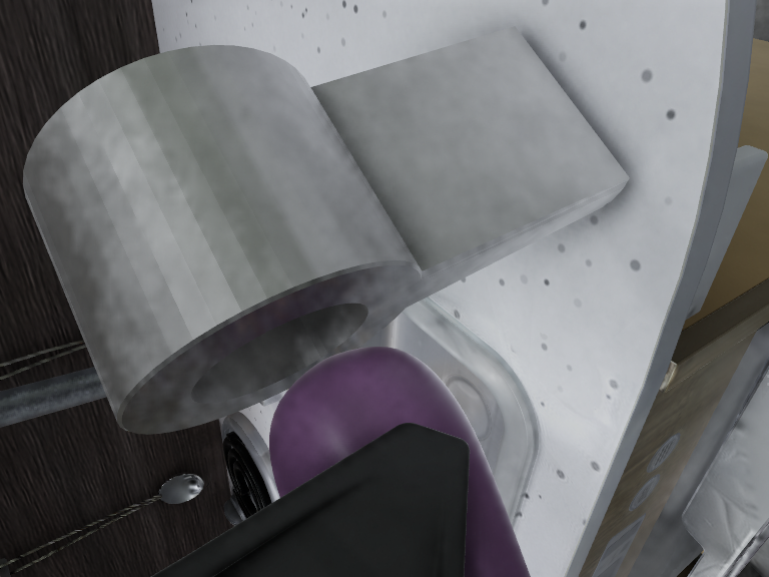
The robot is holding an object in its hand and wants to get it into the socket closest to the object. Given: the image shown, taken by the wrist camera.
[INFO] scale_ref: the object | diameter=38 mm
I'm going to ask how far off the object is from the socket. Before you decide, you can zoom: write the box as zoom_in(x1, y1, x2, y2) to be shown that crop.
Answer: zoom_in(120, 70, 520, 470)
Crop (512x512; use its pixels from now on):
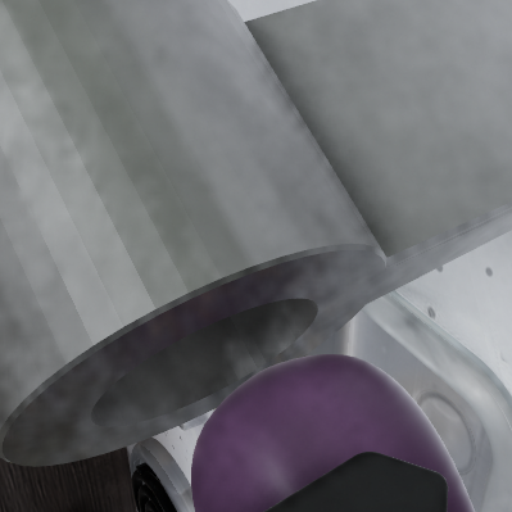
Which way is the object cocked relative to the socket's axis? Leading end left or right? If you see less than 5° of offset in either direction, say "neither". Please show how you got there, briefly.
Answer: Leading end at (266, 368)
10 mm back along its center line: (293, 425)
If it were straight, that would be at (295, 424)
The difference has a component of 2.7 px left
At about 6.57 px/mm, that's 2.7 / 6.57 = 0.4 mm
Its rear end leans asin(0.4 / 10) = 2° that way, so its leading end points right
So: neither
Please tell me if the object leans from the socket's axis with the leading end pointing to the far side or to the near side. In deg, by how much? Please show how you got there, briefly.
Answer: If it were straight, the object would be seen about 78° from end-on
It's seen about 76° from end-on
Its rear end leans 78 - 76 = 2° to the near side, so its leading end points to the far side
So: Far side, 2°
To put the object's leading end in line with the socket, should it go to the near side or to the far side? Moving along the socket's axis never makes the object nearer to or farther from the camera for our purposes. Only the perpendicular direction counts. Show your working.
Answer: Leading end at (266, 368), socket at (210, 365)
Gap along the axis ≈ 5.4 mm
Pushed straight in, it lands at (250, 339)
Its miss has a component of 4.3 px to the near side
Scale that way ≈ 1.59 px/mm
Offset = 4.3 / 1.59 = 2.7 mm
So: Far side
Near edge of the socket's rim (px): (189, 334)
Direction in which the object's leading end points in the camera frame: [-0.45, -0.85, 0.29]
